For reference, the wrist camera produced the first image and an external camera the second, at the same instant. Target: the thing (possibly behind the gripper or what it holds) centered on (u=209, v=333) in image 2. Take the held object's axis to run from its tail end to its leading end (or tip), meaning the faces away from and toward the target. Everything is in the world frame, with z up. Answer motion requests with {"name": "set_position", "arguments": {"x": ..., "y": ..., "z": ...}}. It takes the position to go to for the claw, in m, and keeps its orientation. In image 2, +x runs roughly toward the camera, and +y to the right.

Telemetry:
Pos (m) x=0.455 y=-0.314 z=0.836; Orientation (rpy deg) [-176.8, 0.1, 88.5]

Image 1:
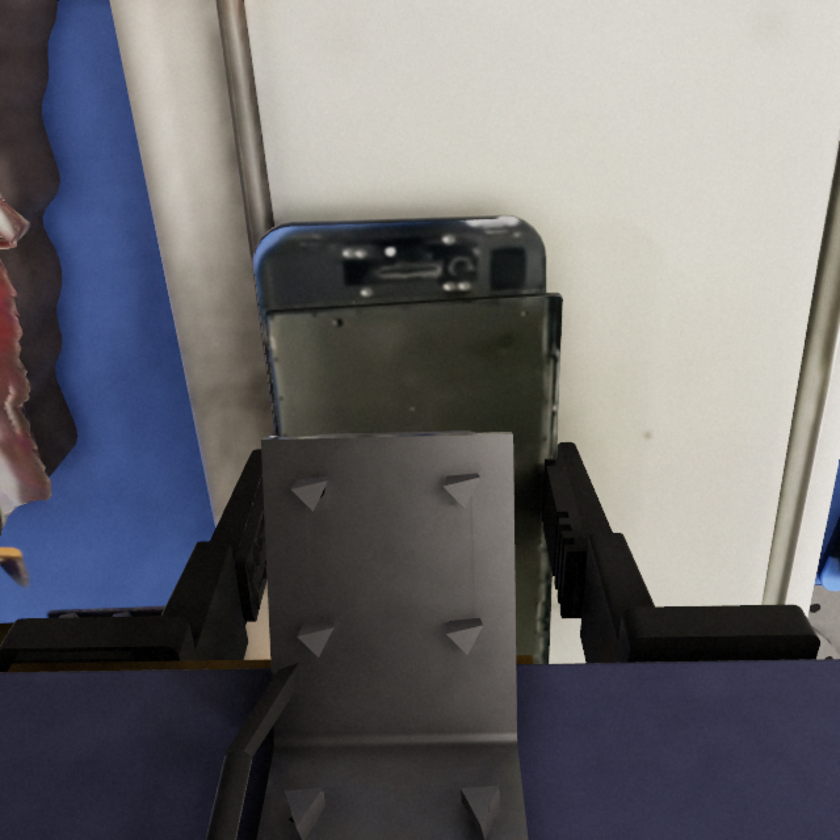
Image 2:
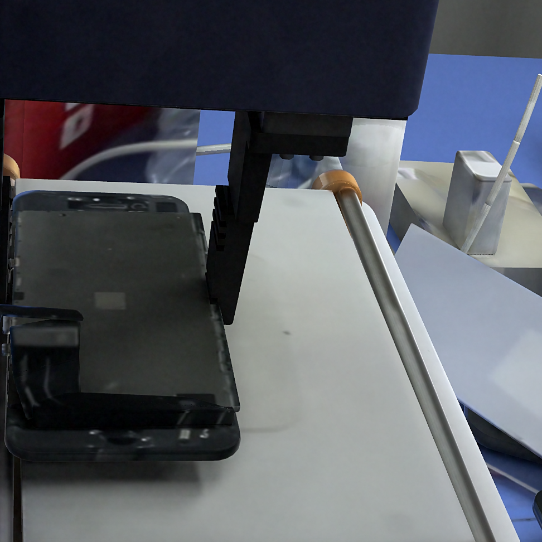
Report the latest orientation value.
[-176.8, 0.1, 88.5]
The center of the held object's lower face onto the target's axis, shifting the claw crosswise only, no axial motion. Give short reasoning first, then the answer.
Now at x=0.455 y=-0.314 z=0.836
Move by x=-0.008 y=0.030 z=0.000
x: 0.455 - 0.008 = 0.447
y: -0.314 + 0.030 = -0.284
z: 0.836 + 0.000 = 0.836
=> {"name": "set_position", "arguments": {"x": 0.447, "y": -0.284, "z": 0.836}}
